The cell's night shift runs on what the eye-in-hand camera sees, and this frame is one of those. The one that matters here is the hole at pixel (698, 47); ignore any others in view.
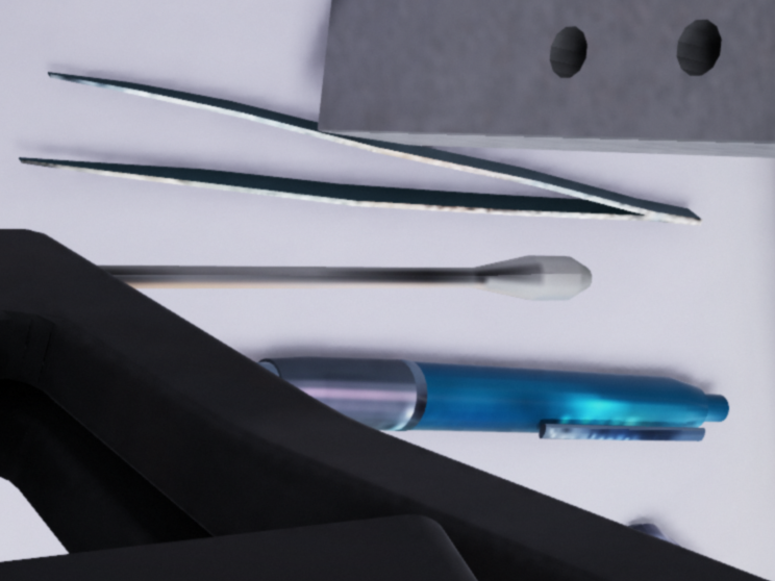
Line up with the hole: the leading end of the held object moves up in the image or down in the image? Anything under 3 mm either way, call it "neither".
up
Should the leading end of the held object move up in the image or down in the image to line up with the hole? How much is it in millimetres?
25.8 mm up
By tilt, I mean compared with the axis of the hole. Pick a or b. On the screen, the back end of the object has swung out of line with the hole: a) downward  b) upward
a
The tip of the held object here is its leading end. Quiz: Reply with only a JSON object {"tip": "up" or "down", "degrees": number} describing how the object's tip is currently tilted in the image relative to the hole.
{"tip": "up", "degrees": 4}
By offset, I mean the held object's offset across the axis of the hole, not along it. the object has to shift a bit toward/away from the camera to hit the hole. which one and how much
away, 3.6 mm
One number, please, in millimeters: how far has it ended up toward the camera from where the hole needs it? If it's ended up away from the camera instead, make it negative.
+3.6 mm
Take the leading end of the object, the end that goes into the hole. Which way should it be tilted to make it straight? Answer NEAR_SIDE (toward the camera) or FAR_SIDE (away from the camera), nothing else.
FAR_SIDE
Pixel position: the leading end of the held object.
[585, 278]
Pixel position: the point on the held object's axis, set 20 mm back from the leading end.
[420, 277]
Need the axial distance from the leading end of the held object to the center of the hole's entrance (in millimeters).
15.1
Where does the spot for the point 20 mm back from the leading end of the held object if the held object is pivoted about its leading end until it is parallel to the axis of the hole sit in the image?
[433, 264]
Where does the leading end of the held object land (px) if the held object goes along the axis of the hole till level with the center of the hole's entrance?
[683, 286]
